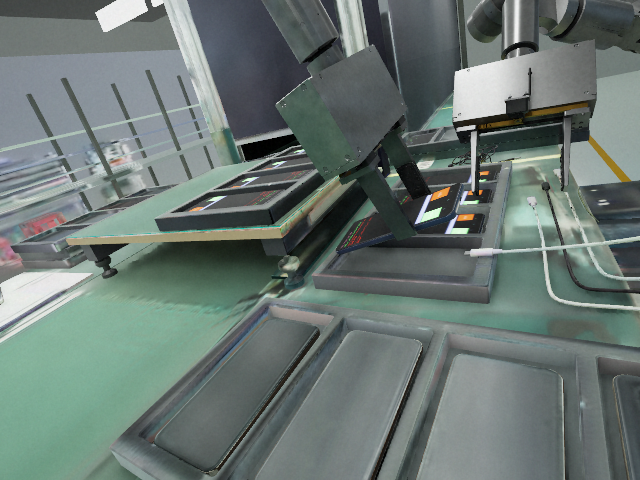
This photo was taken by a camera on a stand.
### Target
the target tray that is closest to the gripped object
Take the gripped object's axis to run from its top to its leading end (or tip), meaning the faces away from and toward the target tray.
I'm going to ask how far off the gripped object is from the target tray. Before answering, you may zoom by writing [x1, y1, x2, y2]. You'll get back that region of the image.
[220, 60, 540, 380]
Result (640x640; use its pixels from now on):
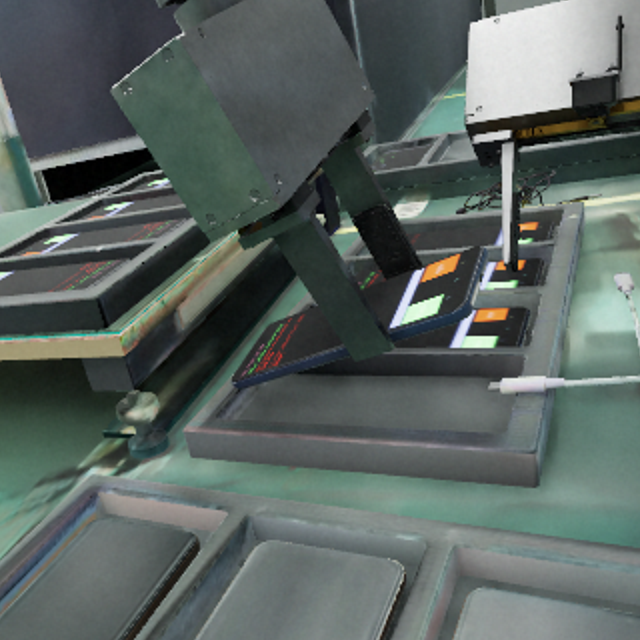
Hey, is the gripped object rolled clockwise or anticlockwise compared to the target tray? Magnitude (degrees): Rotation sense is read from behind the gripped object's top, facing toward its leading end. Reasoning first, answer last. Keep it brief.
Across its leading end, its midline runs from [254, 362] to [482, 285]
Matched to the target tray, that would run from [254, 362] to [483, 284]
So it's rolled about 1° clockwise
Answer: clockwise, 1 degree
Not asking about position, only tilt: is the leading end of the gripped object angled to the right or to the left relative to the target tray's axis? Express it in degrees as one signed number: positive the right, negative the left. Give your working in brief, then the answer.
Leading end at [355, 328]
10 mm back along its center line: [347, 315]
If it were straight, that would be at [352, 313]
The difference has a component of 5.7 px to the left
At about 1.7 px/mm, that's 5.7 / 1.7 = 3.4 mm
Its top leans asin(3.4 / 10) = 20° that way, so its leading end points to the right
Answer: 20
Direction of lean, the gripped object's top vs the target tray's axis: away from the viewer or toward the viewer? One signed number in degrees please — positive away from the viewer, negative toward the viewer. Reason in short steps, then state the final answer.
If it were straight, the gripped object would be seen about 67° from end-on
It's seen about 68° from end-on
Its top leans 68 - 67 = 1° away from the viewer, so its leading end points toward the viewer
Answer: 1
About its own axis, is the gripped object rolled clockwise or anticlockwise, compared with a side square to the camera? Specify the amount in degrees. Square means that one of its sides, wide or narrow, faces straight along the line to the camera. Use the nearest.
clockwise, 30 degrees
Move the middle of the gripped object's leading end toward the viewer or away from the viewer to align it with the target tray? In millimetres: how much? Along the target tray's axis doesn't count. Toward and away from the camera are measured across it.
Can't tell exactly from this view: somewhere between 8.0 mm toward and 3.0 mm away. I'd look again from closer, or from another side.
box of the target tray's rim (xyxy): [213, 353, 527, 433]
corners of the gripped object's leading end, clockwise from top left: [273, 333], [491, 254], [472, 320], [234, 393]
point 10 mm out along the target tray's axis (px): [364, 372]
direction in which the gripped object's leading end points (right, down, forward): [0.55, 0.78, 0.29]
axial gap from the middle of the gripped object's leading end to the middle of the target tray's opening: 39.6 mm
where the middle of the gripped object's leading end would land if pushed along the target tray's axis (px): [365, 385]
